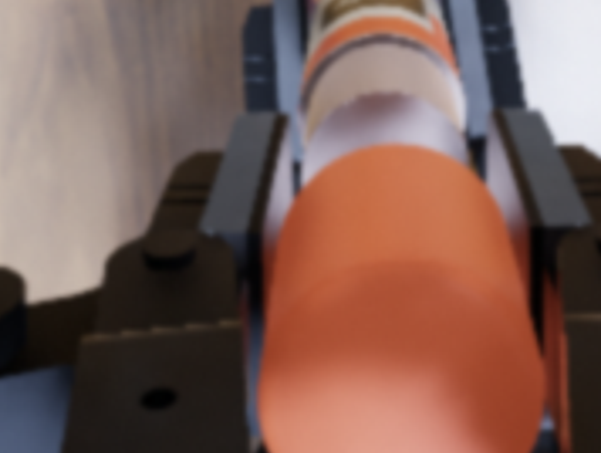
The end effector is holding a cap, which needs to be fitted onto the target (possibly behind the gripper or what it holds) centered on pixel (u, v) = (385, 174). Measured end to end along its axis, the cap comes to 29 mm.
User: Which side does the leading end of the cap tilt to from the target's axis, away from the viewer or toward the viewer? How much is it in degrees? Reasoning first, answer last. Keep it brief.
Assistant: Leading end at (393,256)
20 mm back along its center line: (399,350)
If it were straight, that would be at (399,350)
The difference has a component of 0.6 px away from the viewer
At about 9.72 px/mm, that's 0.6 / 9.72 = 0.1 mm
Its rear end leans asin(0.1 / 20) = 0° that way
So: 0 degrees
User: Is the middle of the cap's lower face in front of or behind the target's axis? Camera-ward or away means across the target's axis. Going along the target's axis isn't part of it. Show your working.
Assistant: Leading end at (393,256), target at (385,174)
Gap along the axis ≈ 28.5 mm
Pushed straight on, it lands at (387,162)
Its miss has a component of 12.1 px toward the viewer
Scale that way ≈ 6.91 px/mm
Offset = 12.1 / 6.91 = 1.8 mm
So: in front
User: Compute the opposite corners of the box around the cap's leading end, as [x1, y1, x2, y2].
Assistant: [276, 142, 509, 367]
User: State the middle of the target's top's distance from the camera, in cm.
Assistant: 17.0 cm
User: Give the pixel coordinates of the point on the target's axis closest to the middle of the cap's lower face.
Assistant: (391,271)
